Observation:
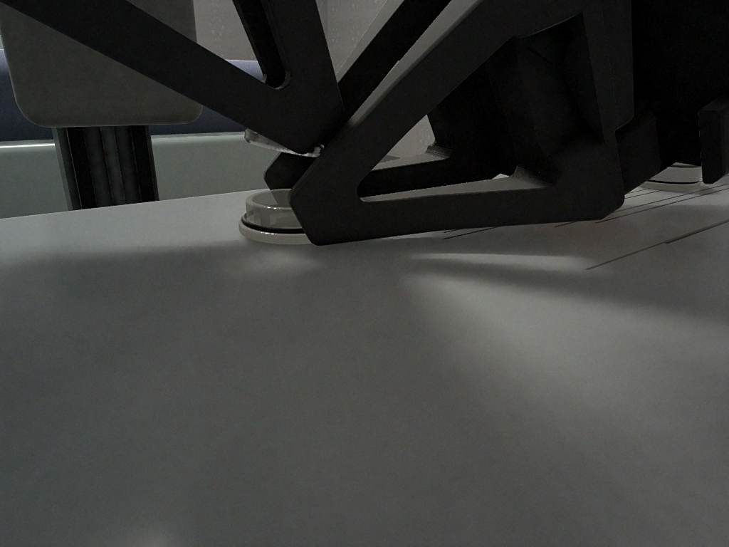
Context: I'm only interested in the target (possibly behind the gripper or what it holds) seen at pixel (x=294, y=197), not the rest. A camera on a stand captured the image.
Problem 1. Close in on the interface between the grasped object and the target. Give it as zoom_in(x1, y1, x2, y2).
zoom_in(170, 90, 380, 300)
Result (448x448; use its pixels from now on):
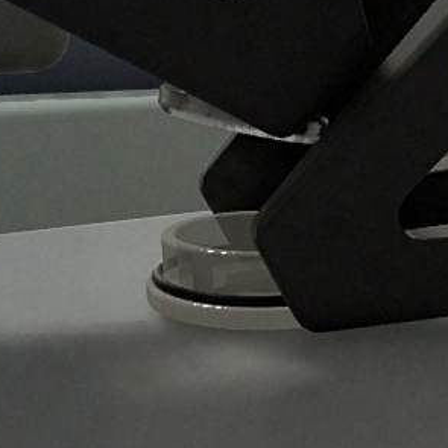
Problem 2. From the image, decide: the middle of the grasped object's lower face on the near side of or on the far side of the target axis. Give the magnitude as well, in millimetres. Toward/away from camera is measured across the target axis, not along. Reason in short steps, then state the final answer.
Lower end at [242, 126], target at [264, 229]
Gap along the axis ≈ 12.7 mm
Pushed straight on, it lands at [245, 230]
Its miss has a component of 0.8 px to the near side
Scale that way ≈ 1.8 px/mm
Offset = 0.8 / 1.8 = 0.4 mm
=> Near side, 0.4 mm
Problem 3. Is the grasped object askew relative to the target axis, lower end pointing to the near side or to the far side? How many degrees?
Near side, 3°
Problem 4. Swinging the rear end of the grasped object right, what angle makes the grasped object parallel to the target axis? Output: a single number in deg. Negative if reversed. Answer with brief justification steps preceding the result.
Lower end at [242, 126]
10 mm back along its center line: [256, 40]
If it were straight, that would be at [238, 38]
The difference has a component of 17.3 px right
At about 8.68 px/mm, that's 17.3 / 8.68 = 2.0 mm
Its rear end leans asin(2.0 / 10) = 12° that way, so its lower end points left
=> -12
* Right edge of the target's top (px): [365, 228]
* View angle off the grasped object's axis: 86°
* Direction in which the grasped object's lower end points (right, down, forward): [-0.21, 0.94, 0.28]
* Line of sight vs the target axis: 77°
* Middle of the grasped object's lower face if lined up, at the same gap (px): [260, 126]
